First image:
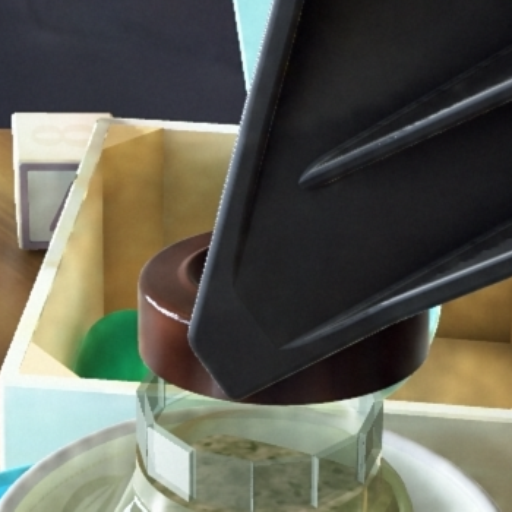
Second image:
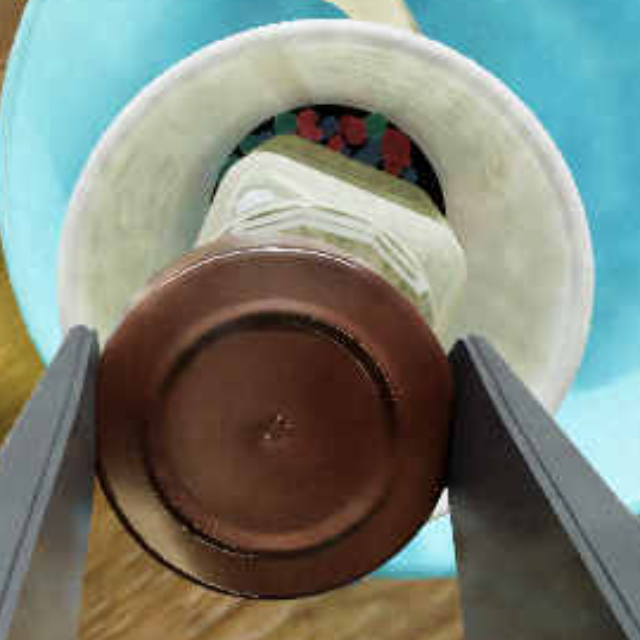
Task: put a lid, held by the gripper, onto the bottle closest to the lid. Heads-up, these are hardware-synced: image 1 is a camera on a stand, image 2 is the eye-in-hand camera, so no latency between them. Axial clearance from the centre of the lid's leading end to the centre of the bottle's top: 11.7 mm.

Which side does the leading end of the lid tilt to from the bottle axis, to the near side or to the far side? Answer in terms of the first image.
near side
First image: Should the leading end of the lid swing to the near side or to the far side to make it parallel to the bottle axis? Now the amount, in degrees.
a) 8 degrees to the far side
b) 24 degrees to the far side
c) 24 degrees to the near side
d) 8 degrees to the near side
a
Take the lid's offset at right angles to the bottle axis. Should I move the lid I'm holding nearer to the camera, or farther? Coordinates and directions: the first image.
I should move it farther.
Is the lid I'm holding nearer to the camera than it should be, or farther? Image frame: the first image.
It's nearer than it should be.
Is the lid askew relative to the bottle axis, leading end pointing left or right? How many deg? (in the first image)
right, 1 degree
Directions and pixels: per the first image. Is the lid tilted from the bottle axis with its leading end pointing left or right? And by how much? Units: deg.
right, 1 degree
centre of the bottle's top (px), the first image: [259, 395]
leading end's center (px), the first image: [283, 345]
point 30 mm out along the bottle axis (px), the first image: [262, 229]
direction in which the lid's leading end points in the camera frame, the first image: [0.03, 0.94, 0.34]
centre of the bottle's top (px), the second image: [299, 355]
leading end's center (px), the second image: [266, 405]
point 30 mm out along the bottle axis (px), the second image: [287, 423]
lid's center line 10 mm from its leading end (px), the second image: [272, 428]
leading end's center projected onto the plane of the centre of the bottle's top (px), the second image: [272, 380]
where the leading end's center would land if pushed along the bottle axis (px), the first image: [282, 409]
